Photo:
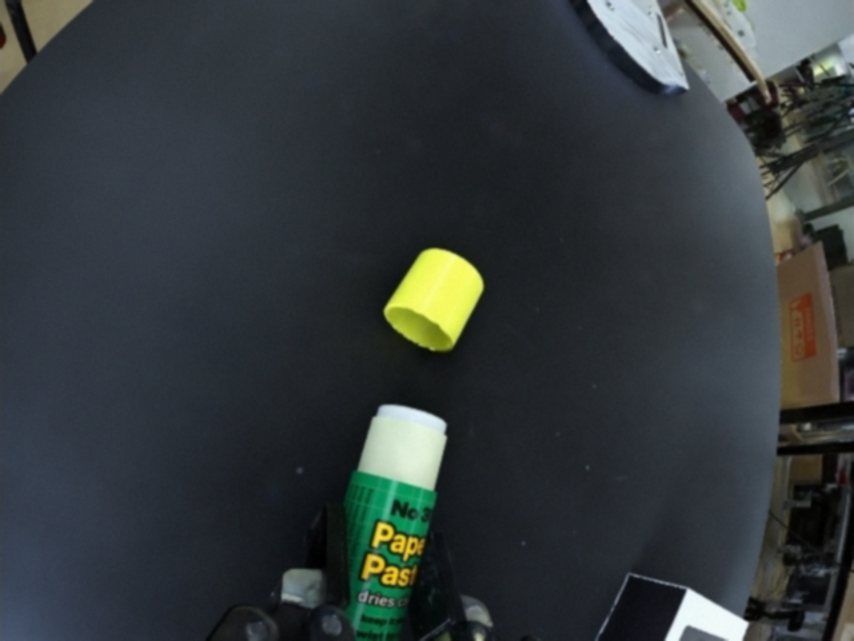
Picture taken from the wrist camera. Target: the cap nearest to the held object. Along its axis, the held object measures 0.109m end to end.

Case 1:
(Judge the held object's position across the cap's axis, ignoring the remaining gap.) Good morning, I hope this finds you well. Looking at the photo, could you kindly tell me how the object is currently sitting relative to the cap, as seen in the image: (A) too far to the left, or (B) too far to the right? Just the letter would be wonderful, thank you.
B
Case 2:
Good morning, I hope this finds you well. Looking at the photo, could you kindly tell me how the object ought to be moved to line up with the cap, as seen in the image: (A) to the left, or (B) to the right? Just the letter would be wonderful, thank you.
A
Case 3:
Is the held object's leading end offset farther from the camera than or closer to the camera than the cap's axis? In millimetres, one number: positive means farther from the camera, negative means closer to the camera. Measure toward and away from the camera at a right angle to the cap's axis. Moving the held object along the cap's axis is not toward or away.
-3
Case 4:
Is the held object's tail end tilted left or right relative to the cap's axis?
right
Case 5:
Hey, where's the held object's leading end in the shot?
[412, 415]
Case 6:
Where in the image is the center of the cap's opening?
[417, 329]
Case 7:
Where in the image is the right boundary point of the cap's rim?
[449, 347]
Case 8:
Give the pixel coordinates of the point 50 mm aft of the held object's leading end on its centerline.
[376, 552]
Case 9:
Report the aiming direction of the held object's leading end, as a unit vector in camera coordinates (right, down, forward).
[0.24, -0.88, 0.41]
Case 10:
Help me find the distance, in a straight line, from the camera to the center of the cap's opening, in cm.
16.5 cm
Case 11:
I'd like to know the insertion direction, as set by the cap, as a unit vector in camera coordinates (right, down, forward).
[0.46, -0.79, 0.40]
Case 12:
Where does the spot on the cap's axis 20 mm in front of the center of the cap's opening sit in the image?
[392, 372]
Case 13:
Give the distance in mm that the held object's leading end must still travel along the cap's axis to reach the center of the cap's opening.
31 mm
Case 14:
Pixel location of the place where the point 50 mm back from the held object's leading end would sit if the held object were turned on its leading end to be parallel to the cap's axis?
[343, 538]
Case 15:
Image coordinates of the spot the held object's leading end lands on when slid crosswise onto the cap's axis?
[377, 397]
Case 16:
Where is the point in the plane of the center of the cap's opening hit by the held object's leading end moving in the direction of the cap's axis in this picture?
[451, 344]
